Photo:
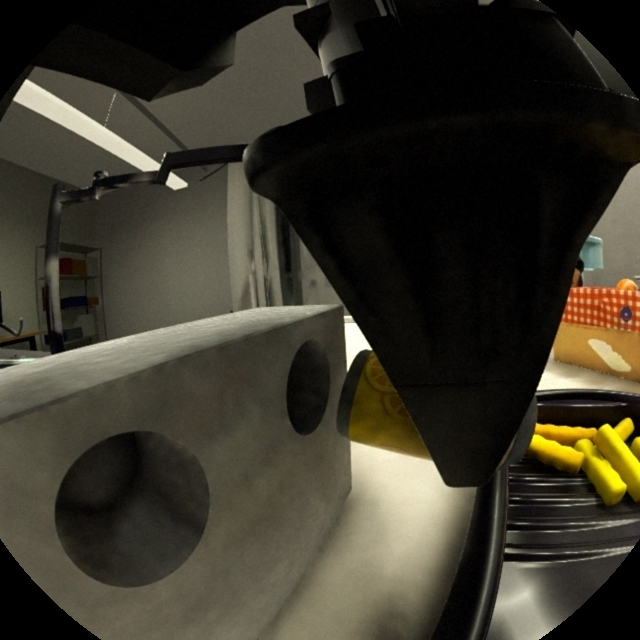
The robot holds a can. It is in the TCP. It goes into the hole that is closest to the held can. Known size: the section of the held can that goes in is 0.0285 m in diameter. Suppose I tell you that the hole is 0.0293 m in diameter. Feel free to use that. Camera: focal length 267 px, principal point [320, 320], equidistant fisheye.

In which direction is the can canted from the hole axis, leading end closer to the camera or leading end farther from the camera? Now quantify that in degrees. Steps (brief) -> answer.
Leading end at [352, 393]
10 mm back along its center line: [384, 401]
If it were straight, that would be at [385, 395]
The difference has a component of 0.3 px farther from the camera
At about 0.58 px/mm, that's 0.3 / 0.58 = 0.5 mm
Its rear end leans asin(0.5 / 10) = 3° that way, so its leading end points closer to the camera
=> closer, 3°

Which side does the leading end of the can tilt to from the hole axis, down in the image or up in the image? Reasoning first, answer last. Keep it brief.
Leading end at [352, 393]
10 mm back along its center line: [384, 401]
If it were straight, that would be at [385, 395]
The difference has a component of 5.5 px down in the image
At about 3.36 px/mm, that's 5.5 / 3.36 = 1.6 mm
Its rear end leans asin(1.6 / 10) = 9° that way, so its leading end points up in the image
=> up

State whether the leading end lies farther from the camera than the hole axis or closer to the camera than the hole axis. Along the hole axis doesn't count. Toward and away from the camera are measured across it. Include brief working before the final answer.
Leading end at [352, 393], hole at [311, 387]
Gap along the axis ≈ 11.1 mm
Pushed straight in, it lands at [319, 390]
Its miss has a component of 8.2 px farther from the camera
Scale that way ≈ 1.35 px/mm
Offset = 8.2 / 1.35 = 6.1 mm
=> farther
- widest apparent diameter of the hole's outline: 97 px
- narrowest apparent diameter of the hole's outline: 43 px
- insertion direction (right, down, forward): [-0.91, 0.01, 0.41]
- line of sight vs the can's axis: 77°
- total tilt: 10°
